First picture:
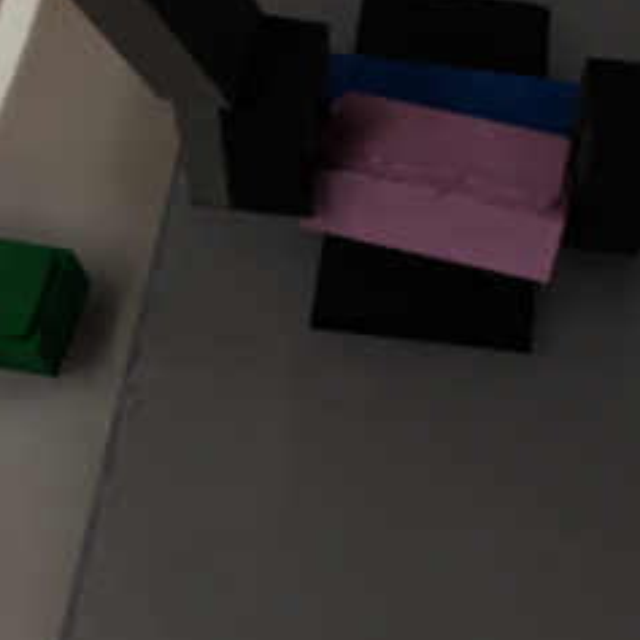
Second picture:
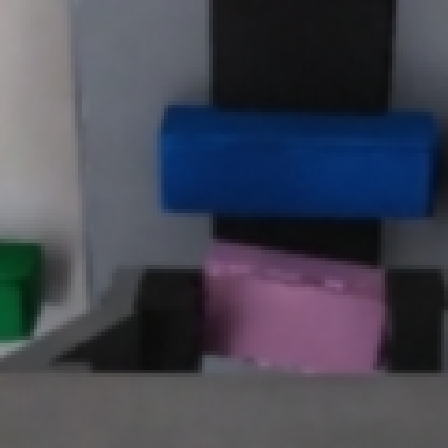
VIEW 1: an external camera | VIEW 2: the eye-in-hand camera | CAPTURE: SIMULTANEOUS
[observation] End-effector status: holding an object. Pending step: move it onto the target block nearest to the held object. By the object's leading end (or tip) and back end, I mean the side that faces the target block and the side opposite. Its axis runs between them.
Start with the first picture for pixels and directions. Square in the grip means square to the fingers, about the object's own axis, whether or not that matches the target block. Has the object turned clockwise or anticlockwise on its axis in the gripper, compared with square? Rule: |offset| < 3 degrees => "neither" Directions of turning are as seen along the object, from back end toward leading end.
Clockwise

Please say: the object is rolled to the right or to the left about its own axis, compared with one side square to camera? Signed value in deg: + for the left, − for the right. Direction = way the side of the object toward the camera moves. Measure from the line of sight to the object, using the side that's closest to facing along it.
7

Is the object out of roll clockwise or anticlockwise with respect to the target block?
Clockwise

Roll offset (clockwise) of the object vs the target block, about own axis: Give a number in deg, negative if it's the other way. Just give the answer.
9

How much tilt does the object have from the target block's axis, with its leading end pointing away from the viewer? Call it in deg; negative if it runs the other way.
-20

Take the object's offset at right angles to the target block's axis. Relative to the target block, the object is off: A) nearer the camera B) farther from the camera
A

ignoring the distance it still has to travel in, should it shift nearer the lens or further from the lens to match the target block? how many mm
further from the lens, 21 mm
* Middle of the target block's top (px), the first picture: (448, 103)
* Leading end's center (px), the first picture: (436, 216)
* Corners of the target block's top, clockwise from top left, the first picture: (296, 45), (606, 84), (604, 163), (281, 124)
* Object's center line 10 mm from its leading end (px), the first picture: (445, 152)
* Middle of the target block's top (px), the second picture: (297, 184)
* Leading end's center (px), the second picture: (293, 299)
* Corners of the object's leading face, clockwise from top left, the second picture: (212, 239), (391, 270), (374, 358), (195, 328)
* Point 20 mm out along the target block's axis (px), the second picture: (293, 262)
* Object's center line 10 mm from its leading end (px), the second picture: (292, 322)
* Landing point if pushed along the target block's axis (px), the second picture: (294, 283)
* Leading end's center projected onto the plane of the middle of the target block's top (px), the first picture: (434, 232)
